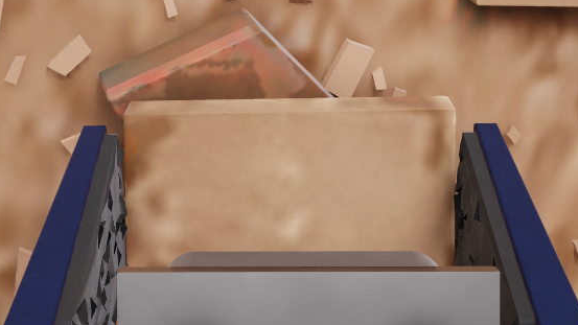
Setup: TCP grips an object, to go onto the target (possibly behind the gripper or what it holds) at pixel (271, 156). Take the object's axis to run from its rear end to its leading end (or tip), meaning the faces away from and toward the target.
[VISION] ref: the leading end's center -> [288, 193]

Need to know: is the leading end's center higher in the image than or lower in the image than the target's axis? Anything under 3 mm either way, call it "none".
none

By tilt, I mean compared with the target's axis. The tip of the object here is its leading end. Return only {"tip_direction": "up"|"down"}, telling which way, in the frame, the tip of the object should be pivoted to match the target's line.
{"tip_direction": "up"}

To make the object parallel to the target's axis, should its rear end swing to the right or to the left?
Right
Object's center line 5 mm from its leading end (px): [289, 203]
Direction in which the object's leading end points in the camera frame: [0.01, -0.25, 0.97]
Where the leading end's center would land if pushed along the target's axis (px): [267, 159]
